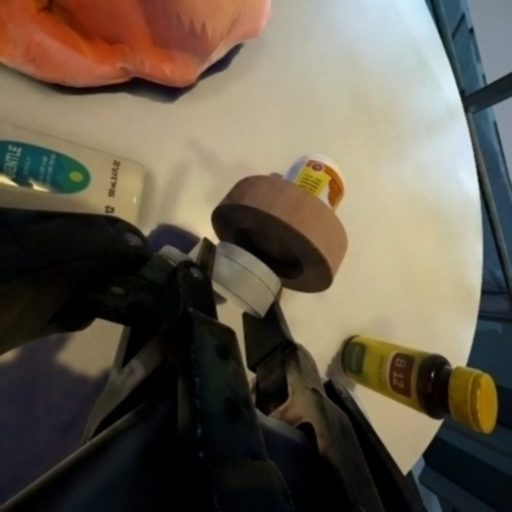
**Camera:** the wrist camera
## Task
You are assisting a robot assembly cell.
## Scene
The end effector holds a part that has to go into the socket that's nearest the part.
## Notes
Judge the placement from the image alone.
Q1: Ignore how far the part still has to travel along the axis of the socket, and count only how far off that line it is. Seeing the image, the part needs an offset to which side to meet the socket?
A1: The right
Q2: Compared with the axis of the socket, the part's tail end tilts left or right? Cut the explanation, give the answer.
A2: left
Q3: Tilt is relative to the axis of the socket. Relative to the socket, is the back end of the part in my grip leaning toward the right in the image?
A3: No
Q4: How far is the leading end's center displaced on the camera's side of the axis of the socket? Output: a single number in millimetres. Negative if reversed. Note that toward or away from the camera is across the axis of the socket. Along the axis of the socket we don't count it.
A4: 3.0
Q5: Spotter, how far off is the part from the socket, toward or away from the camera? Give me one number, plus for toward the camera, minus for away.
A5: +3.0 mm
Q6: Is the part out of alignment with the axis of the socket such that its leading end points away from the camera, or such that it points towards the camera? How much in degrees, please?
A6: 4 deg towards
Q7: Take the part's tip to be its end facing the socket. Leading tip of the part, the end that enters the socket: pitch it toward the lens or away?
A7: Away
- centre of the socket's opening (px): (266, 255)
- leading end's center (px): (248, 266)
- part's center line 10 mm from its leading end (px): (237, 282)
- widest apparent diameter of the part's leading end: 76 px
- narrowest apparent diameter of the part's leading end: 20 px
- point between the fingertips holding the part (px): (229, 280)
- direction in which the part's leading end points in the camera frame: [0.54, -0.78, 0.31]
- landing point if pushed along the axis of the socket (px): (259, 248)
